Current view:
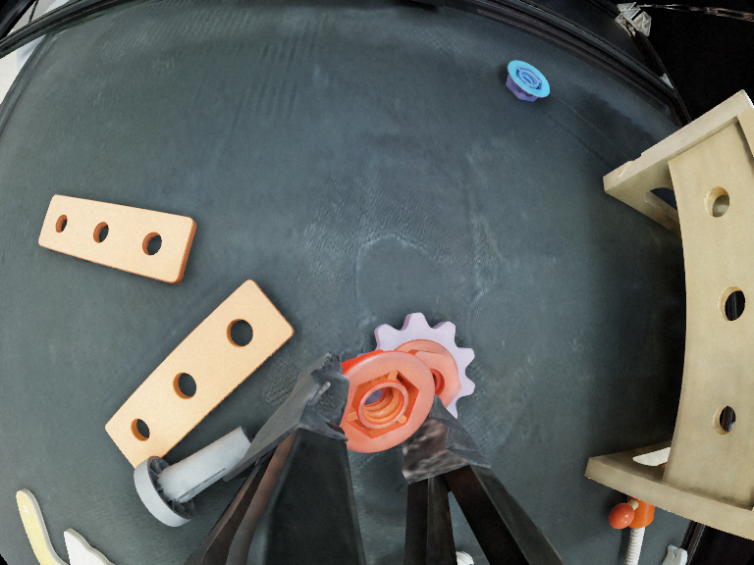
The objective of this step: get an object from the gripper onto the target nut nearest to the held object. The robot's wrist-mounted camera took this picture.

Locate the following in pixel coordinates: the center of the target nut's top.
[429, 384]

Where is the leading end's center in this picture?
[368, 387]

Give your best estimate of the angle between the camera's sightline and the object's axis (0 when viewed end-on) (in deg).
37°

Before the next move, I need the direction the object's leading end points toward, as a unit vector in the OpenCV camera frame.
[-0.40, -0.18, 0.90]

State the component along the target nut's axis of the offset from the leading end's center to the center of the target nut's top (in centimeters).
1.5 cm

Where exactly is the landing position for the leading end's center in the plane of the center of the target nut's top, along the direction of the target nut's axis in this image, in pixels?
[362, 380]

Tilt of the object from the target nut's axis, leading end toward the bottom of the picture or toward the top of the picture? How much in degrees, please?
Up, 19°

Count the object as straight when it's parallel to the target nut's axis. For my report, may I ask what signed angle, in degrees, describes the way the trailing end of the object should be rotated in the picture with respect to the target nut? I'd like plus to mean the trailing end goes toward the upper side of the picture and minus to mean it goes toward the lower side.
+19°

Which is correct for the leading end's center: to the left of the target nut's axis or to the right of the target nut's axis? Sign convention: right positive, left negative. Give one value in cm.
-2.6

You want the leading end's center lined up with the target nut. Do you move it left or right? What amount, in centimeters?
Right, 2.6 cm

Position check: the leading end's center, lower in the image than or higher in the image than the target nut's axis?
Higher

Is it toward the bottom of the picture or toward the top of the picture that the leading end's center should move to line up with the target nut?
Down
